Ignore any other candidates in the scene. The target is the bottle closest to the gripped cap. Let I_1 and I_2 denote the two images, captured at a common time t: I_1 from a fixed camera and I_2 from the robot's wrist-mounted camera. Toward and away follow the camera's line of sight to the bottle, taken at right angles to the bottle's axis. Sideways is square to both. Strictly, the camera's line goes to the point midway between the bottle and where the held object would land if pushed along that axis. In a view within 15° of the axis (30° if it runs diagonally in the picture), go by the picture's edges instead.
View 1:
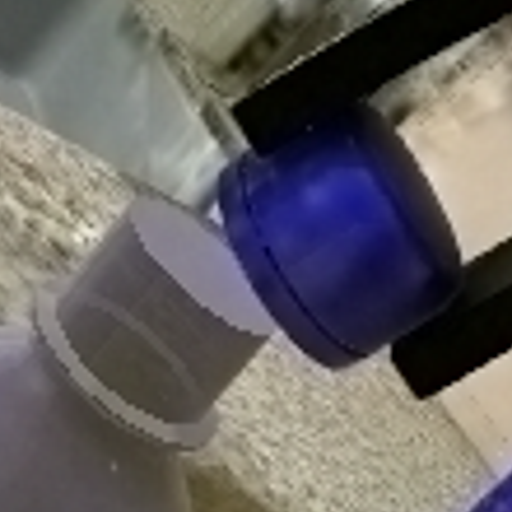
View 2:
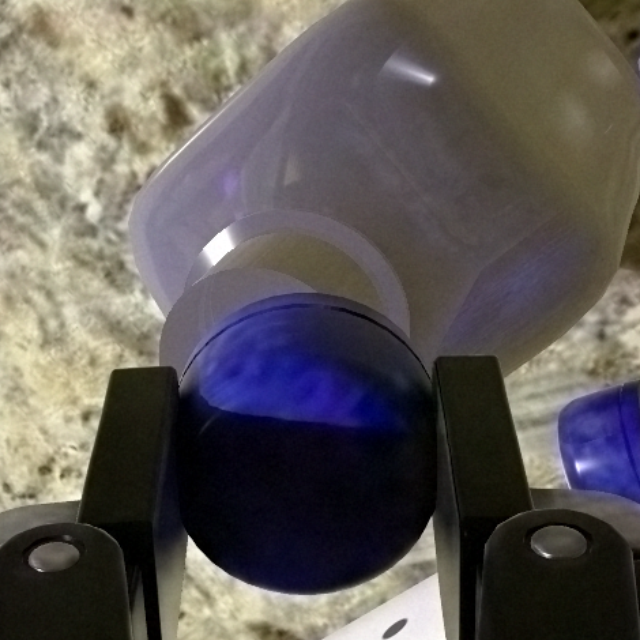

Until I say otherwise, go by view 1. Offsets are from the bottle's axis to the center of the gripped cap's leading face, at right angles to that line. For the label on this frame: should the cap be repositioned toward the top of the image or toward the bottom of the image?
Top
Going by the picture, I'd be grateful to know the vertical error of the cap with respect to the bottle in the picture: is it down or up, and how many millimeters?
Down, 8.3 mm
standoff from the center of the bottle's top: 7.7 mm
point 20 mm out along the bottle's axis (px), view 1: x=308, y=149
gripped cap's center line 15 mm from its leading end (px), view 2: x=304, y=474
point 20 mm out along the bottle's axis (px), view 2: x=206, y=429
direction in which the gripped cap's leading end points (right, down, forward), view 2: [0.09, -0.51, 0.86]
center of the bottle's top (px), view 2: x=256, y=367
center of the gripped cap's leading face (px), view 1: x=287, y=266
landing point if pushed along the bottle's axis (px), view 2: x=320, y=387
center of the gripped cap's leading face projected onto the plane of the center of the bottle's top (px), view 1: x=249, y=309
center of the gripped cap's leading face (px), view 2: x=304, y=410
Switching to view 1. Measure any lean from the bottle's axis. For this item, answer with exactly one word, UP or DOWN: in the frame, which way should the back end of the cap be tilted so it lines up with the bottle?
UP
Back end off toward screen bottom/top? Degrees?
Toward screen bottom, 14°
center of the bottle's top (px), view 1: x=205, y=264
